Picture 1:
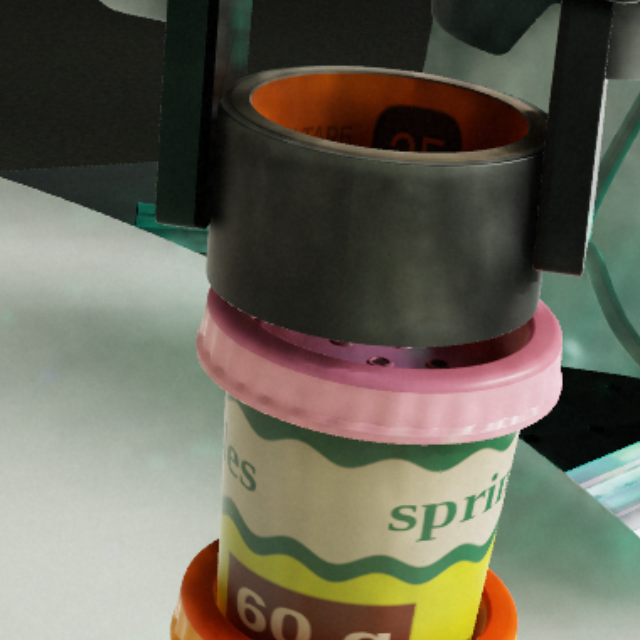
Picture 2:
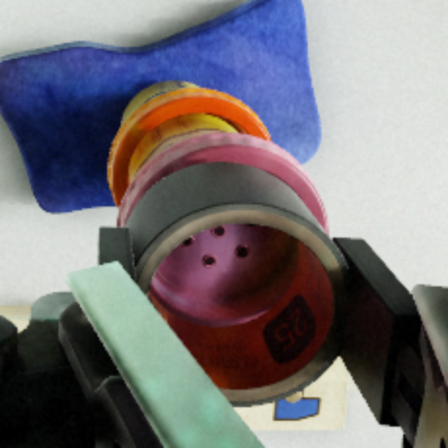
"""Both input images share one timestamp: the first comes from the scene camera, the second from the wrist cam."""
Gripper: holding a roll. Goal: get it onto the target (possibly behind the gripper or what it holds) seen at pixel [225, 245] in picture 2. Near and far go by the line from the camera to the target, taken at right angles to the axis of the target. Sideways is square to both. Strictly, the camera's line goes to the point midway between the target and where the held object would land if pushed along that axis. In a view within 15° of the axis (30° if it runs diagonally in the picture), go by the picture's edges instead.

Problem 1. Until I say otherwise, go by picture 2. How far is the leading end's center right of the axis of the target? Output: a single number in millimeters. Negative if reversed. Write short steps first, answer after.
Leading end at [218, 254], target at [225, 245]
Gap along the axis ≈ 2.7 mm
Pushed straight on, it lands at [216, 249]
Its miss has a component of 9.9 px left
Scale that way ≈ 4.23 px/mm
Offset = 9.9 / 4.23 = 2.3 mm
=> -2.3
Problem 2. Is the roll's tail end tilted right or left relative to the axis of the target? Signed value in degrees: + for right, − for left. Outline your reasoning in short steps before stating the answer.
Leading end at [218, 254]
20 mm back along its center line: [234, 295]
If it were straight, that would be at [236, 295]
The difference has a component of 1.7 px left
At about 4.82 px/mm, that's 1.7 / 4.82 = 0.4 mm
Its tail end leans asin(0.4 / 20) = 1° that way, so its leading end points right
=> -1
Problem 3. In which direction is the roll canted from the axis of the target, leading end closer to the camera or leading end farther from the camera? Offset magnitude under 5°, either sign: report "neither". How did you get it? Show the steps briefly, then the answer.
Leading end at [218, 254]
20 mm back along its center line: [234, 295]
If it were straight, that would be at [236, 295]
The difference has a component of 1.4 px closer to the camera
At about 4.31 px/mm, that's 1.4 / 4.31 = 0.3 mm
Its tail end leans asin(0.3 / 20) = 1° that way, so its leading end points farther from the camera
=> neither
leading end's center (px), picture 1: [373, 285]
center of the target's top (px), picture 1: [386, 302]
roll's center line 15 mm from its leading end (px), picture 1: [383, 182]
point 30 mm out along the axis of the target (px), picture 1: [412, 97]
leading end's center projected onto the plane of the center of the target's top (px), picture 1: [370, 303]
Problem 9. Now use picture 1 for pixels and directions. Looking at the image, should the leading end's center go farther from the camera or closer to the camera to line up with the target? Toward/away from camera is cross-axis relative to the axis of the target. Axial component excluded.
farther
